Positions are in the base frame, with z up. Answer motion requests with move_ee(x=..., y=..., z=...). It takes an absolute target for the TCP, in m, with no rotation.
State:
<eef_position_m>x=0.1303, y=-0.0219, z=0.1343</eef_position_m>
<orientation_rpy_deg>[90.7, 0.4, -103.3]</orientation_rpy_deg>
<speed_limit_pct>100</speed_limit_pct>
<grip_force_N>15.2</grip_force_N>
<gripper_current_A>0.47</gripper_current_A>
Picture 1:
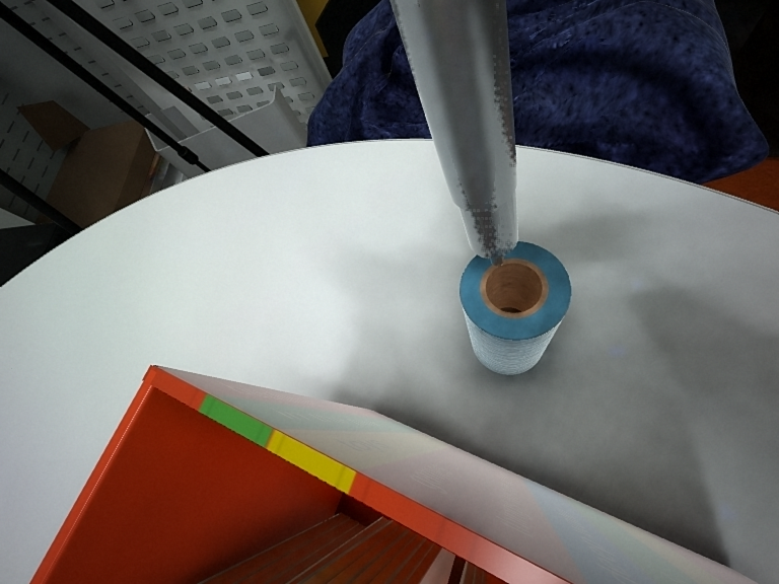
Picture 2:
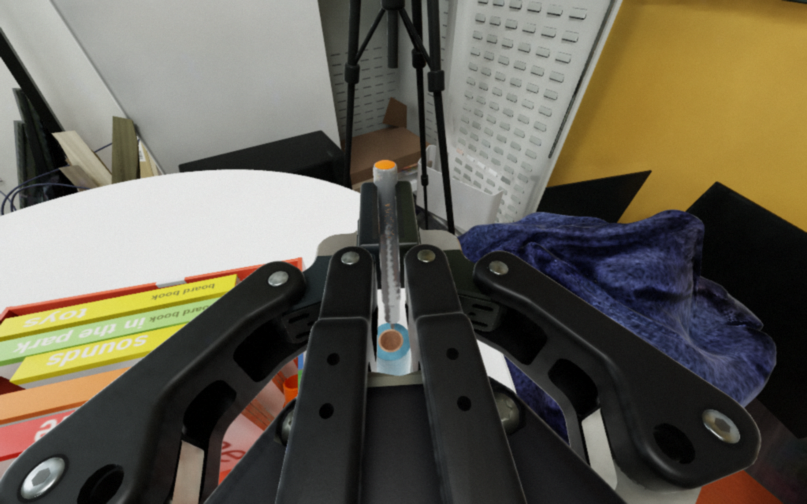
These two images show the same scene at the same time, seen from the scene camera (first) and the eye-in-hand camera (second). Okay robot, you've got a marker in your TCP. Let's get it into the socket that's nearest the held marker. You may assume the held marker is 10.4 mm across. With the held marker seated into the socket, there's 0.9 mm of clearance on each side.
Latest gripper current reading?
0.47 A
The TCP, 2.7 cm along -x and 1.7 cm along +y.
move_ee(x=0.1033, y=-0.0049, z=0.1343)
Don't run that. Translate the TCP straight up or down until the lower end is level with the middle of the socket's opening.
move_ee(x=0.1303, y=-0.0219, z=0.1286)
